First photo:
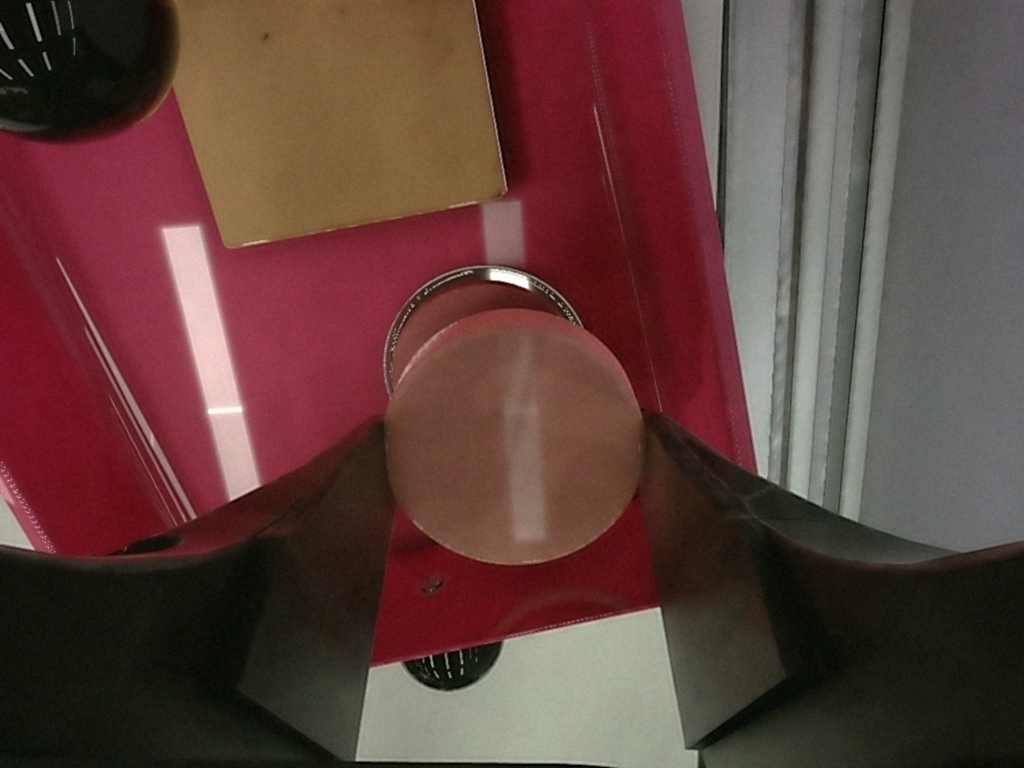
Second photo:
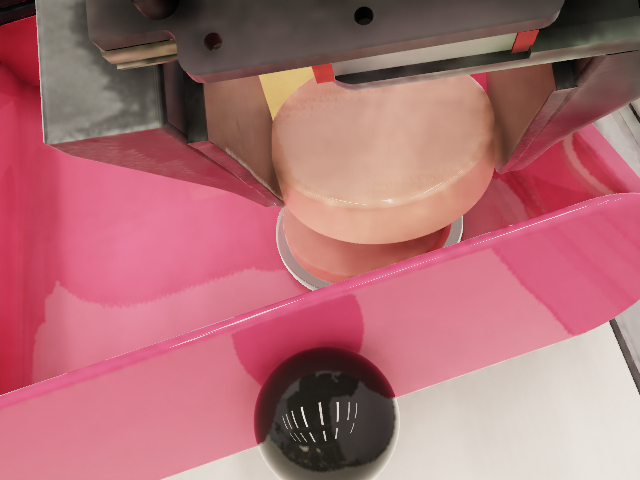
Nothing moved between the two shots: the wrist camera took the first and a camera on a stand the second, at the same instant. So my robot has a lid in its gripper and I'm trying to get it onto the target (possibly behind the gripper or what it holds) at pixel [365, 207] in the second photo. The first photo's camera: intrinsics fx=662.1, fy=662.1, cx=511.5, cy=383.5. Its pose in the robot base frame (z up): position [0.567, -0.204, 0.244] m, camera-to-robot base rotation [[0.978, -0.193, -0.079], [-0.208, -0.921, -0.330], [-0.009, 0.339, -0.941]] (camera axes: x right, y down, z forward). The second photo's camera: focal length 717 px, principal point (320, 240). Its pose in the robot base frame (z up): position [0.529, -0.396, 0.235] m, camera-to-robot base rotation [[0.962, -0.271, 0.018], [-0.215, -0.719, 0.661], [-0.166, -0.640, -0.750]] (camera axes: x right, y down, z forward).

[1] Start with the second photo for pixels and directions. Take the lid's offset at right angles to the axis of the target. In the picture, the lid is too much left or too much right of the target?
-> Too much right

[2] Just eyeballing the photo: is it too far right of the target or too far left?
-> It's too far right.
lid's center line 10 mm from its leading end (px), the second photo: (379, 131)
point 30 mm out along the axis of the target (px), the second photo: (351, 127)
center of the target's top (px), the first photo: (486, 377)
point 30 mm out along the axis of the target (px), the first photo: (480, 424)

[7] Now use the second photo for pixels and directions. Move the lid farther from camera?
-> Yes

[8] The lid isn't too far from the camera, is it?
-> No, it isn't.
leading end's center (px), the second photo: (383, 161)
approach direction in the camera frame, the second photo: [0.17, 0.64, 0.75]
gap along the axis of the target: 21 mm
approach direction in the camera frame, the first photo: [0.01, -0.34, 0.94]
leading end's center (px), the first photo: (513, 428)
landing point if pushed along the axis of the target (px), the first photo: (514, 395)
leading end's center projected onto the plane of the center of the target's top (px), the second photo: (391, 216)

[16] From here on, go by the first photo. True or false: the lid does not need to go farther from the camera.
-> True

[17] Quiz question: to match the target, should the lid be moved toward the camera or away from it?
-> Toward it
